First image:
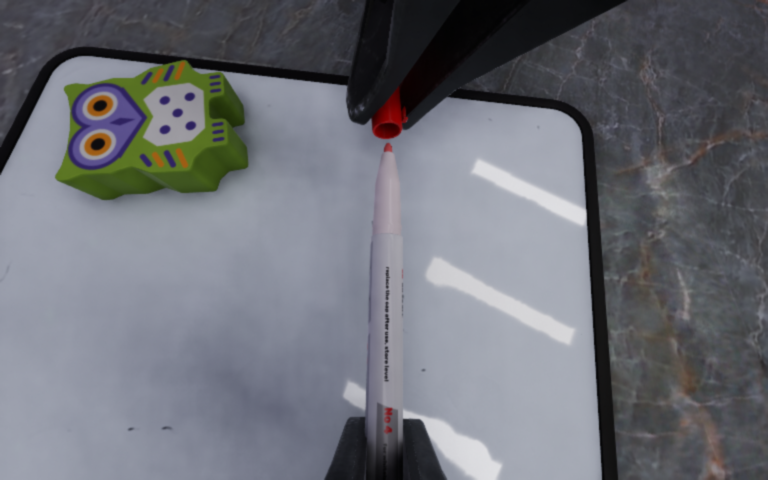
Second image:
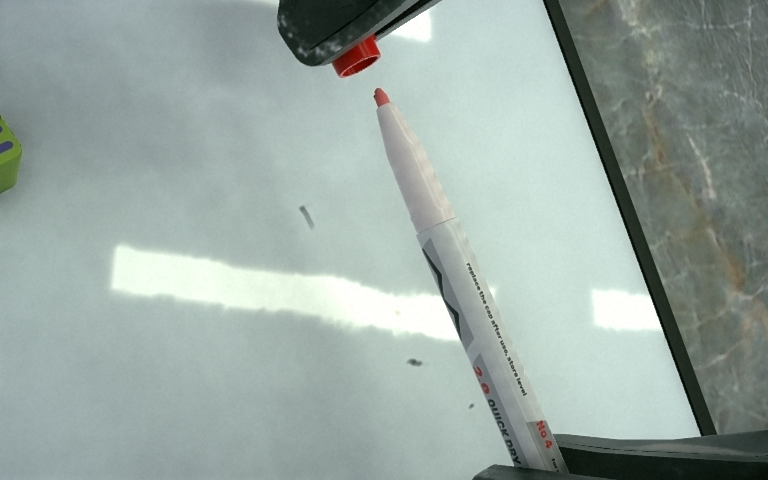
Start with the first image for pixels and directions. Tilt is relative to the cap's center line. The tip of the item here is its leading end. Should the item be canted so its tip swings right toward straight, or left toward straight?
Left

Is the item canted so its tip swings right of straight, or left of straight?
Right

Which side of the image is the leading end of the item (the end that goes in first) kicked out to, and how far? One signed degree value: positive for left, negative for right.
-5°

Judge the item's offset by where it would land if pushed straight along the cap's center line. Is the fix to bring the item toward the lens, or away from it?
Away from the lens, 2.2 mm.

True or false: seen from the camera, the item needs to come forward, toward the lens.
False

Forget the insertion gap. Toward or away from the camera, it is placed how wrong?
Too much toward the camera
